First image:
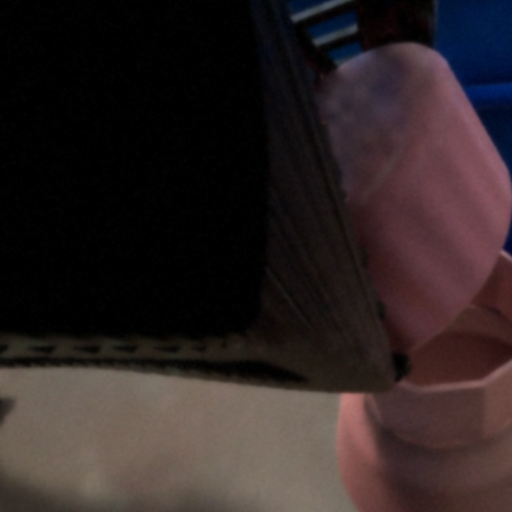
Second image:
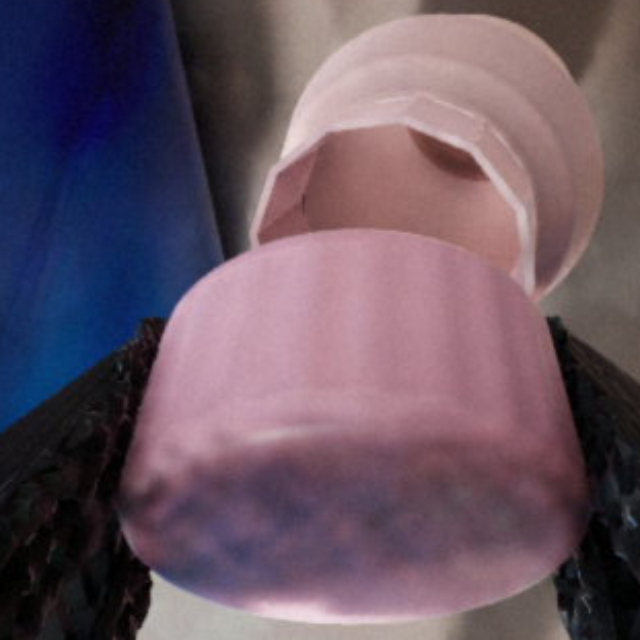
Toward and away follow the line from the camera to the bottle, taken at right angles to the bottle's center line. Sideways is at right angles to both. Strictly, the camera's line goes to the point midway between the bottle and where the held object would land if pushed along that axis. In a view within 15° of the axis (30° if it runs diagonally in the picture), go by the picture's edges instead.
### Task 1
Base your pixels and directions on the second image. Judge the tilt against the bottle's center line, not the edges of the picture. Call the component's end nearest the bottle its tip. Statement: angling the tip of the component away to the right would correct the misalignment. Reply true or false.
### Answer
true
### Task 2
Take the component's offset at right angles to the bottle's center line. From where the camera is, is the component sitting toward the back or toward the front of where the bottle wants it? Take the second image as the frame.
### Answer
back
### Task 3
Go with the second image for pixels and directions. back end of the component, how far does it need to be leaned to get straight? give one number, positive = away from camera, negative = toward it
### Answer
-18°
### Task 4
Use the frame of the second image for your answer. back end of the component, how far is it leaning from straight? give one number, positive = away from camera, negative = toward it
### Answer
+18°
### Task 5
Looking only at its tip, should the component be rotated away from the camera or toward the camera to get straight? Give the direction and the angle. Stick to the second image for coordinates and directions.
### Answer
Away from the camera, 18°
